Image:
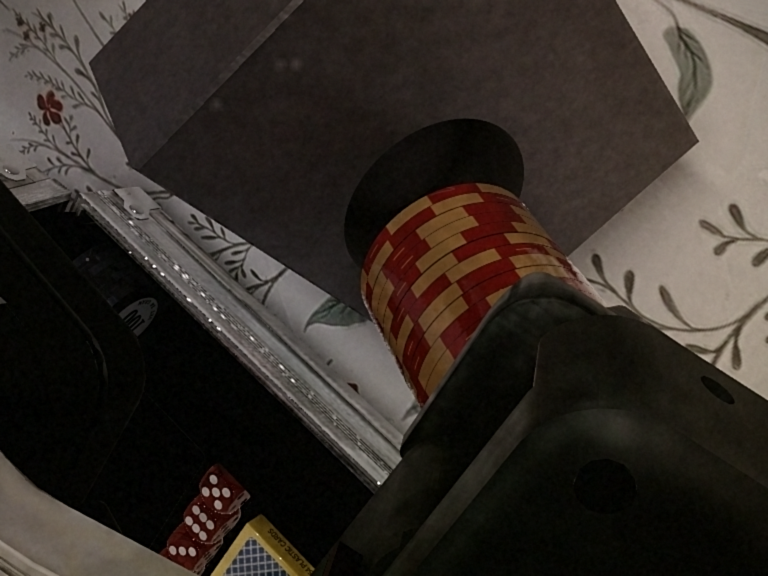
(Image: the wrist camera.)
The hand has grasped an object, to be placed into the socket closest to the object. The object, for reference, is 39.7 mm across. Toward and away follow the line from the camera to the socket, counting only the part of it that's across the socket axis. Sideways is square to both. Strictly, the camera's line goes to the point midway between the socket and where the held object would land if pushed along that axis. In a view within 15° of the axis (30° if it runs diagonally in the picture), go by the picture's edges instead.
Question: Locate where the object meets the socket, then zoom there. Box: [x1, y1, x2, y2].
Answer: [230, 0, 620, 390]
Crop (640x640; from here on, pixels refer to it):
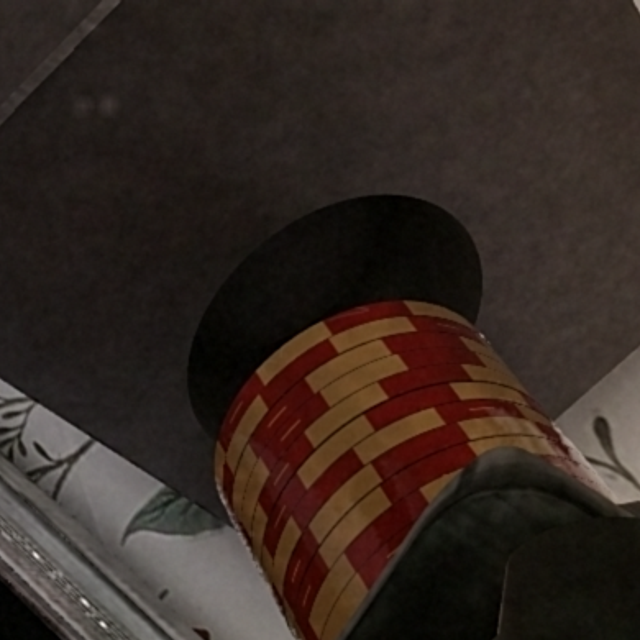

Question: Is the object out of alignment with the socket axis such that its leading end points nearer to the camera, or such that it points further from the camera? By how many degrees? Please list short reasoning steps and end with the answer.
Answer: If it were straight, the object would be seen about 50° from end-on
It's seen about 46° from end-on
Its back end leans 50 - 46 = 4° nearer to the camera, so its leading end points further from the camera
So: further, 4°

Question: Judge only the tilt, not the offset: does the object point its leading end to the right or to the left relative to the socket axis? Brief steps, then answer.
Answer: Leading end at (358, 430)
10 mm back along its center line: (391, 479)
If it were straight, that would be at (395, 480)
The difference has a component of 2.1 px to the left
At about 8.08 px/mm, that's 2.1 / 8.08 = 0.3 mm
Its back end leans asin(0.3 / 10) = 2° that way, so its leading end points to the right
So: right
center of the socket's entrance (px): (339, 338)
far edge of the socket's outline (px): (400, 422)
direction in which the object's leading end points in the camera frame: [-0.35, -0.62, 0.70]
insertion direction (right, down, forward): [-0.41, -0.64, 0.65]
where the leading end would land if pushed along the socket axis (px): (301, 352)
